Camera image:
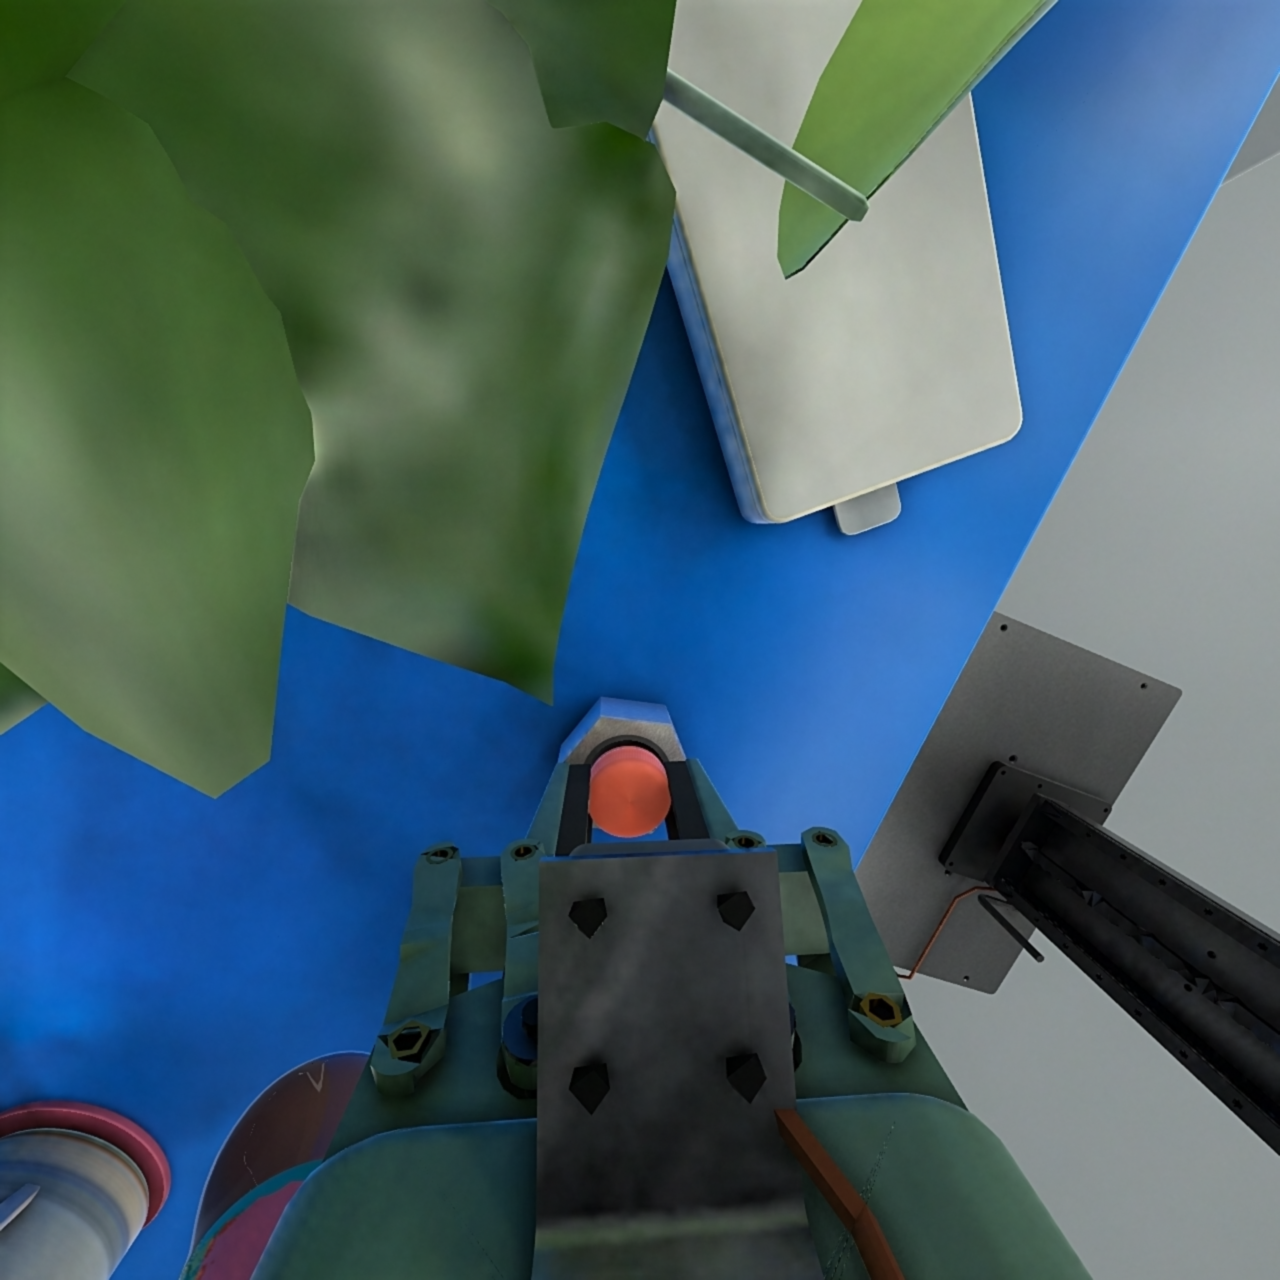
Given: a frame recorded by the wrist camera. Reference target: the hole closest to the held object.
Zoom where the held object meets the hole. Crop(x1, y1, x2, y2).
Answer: crop(560, 700, 750, 890)
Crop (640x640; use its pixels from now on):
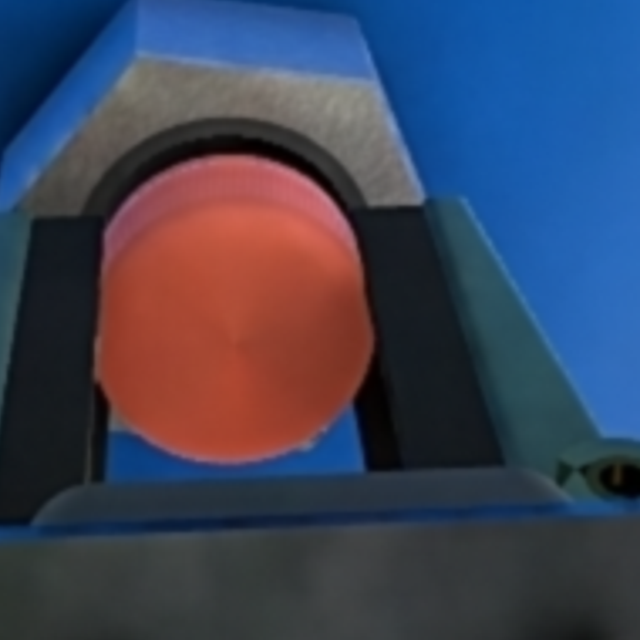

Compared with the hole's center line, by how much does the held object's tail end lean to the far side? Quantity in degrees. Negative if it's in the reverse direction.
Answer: -1

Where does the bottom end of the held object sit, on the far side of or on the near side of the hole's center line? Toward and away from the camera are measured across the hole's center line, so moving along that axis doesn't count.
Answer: Near side

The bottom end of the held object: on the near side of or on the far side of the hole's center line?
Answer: Near side

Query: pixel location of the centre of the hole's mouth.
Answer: (225, 259)

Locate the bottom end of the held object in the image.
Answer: (226, 271)

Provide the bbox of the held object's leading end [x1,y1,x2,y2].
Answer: [95, 149, 355, 389]

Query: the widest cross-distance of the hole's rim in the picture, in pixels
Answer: 266 px

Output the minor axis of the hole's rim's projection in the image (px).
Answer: 242 px

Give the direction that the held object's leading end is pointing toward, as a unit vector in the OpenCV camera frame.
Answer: [-0.08, -0.20, 0.98]

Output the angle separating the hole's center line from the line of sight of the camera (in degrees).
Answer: 28°

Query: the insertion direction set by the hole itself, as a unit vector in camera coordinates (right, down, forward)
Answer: [-0.06, -0.22, 0.97]

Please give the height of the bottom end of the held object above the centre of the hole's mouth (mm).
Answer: 11.3 mm

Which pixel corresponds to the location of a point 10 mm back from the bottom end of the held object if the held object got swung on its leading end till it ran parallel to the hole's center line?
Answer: (230, 320)

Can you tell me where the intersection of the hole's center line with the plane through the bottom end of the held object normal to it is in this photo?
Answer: (229, 310)

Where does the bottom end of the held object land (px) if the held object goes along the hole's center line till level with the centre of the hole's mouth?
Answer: (222, 222)
